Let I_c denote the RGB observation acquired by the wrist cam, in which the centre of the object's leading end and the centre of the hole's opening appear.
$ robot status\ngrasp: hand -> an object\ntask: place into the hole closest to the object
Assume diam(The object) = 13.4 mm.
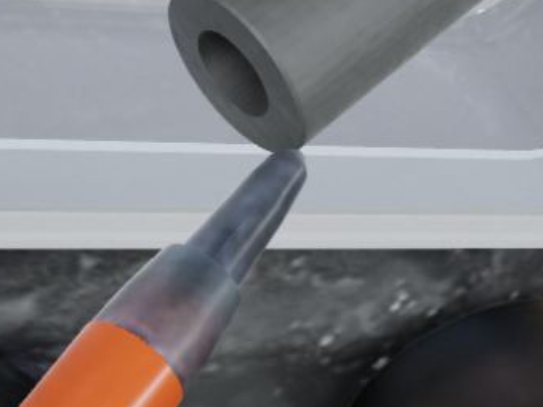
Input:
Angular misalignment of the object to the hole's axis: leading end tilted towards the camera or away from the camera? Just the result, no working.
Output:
Away
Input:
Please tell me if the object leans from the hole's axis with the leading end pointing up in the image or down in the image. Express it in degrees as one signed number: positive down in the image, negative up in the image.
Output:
-9
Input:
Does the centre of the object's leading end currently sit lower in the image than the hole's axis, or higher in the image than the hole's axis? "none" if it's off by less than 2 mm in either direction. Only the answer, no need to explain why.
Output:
Lower
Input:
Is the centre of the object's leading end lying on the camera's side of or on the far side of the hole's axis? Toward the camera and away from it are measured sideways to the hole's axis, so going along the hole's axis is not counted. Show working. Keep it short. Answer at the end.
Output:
Leading end at [298, 155], hole at [232, 74]
Gap along the axis ≈ 3.9 mm
Pushed straight in, it lands at [319, 137]
Its miss has a component of 29.9 px towards the camera
Scale that way ≈ 2.98 px/mm
Offset = 29.9 / 2.98 = 10.0 mm
So: Camera's side
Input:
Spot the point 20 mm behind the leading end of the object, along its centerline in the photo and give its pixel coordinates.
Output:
[213, 262]
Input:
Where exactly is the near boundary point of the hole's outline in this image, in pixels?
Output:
[247, 59]
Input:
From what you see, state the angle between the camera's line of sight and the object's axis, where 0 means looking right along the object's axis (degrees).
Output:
54
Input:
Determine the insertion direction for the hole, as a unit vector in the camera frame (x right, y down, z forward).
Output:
[0.73, -0.58, 0.36]
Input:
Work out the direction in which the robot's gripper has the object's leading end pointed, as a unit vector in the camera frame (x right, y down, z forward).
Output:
[0.53, -0.63, 0.57]
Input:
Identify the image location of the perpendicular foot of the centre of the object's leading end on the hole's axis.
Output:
[211, 90]
